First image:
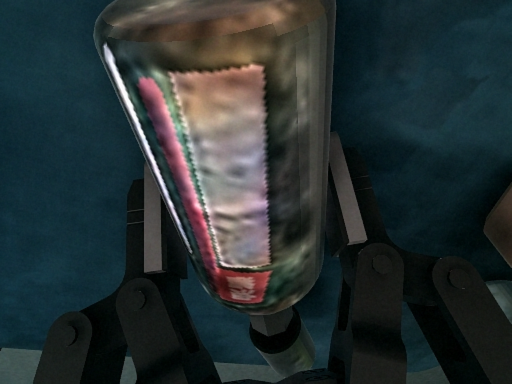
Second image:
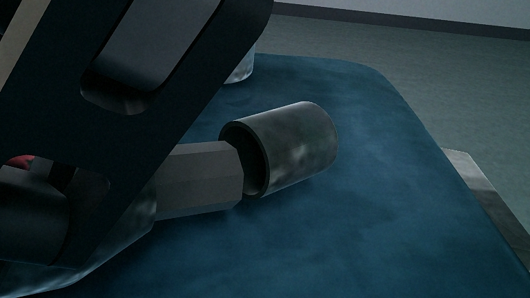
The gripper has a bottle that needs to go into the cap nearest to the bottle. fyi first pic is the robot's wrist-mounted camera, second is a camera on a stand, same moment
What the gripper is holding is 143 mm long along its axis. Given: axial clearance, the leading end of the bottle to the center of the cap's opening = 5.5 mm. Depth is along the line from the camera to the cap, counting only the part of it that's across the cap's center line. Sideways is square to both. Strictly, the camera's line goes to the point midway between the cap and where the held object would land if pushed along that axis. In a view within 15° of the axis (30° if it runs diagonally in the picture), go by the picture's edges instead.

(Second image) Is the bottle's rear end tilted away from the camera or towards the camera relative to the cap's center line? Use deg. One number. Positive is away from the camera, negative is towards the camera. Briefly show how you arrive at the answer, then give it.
Leading end at (228, 174)
20 mm back along its center line: (170, 181)
If it were straight, that would be at (176, 193)
The difference has a component of 3.6 px away from the camera
At about 1.49 px/mm, that's 3.6 / 1.49 = 2.4 mm
Its rear end leans asin(2.4 / 20) = 7° that way, so its leading end points towards the camera
=> +7
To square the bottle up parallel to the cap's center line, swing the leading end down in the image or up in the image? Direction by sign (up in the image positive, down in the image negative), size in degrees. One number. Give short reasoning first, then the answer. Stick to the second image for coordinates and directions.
Leading end at (228, 174)
20 mm back along its center line: (170, 181)
If it were straight, that would be at (176, 193)
The difference has a component of 13.1 px up in the image
At about 3.26 px/mm, that's 13.1 / 3.26 = 4.0 mm
Its rear end leans asin(4.0 / 20) = 12° that way, so its leading end points down in the image
=> +12
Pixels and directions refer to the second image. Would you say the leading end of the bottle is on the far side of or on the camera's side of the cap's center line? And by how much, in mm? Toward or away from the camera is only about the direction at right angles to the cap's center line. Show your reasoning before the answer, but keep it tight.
The second image: leading end at (228, 174), cap at (242, 160)
The first image: leading end at (270, 314), cap at (274, 325)
Let g be the gap along the axis, d the offset away from the second image's camera, and s the offset downward in the second image
s ≈ 2.7 mm
In the second image it looks 5.8 mm out along the axis: 0.82 g + 0.57 d - 0.01 s = 5.8
In the first image it looks 1.5 mm across the axis (right is positive): 0.96 d - 0.27 s = 1.5
Solving: g = 5.5 mm, d = 2.3 mm
=> far side, 2.3 mm
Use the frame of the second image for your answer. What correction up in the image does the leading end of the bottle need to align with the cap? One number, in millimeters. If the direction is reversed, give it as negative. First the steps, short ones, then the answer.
Leading end at (228, 174), cap at (242, 160)
Gap along the axis ≈ 5.5 mm
Pushed straight in, it lands at (241, 169)
Its miss has a component of 8.1 px down in the image
Scale that way ≈ 3.0 px/mm
Offset = 8.1 / 3.0 = 2.7 mm
=> +2.7
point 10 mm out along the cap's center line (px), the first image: (268, 316)
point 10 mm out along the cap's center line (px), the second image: (218, 169)
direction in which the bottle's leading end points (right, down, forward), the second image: [0.86, -0.08, 0.50]
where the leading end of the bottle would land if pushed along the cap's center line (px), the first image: (273, 319)
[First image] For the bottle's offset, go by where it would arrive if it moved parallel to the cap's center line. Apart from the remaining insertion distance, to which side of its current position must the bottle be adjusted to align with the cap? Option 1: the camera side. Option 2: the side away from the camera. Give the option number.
1
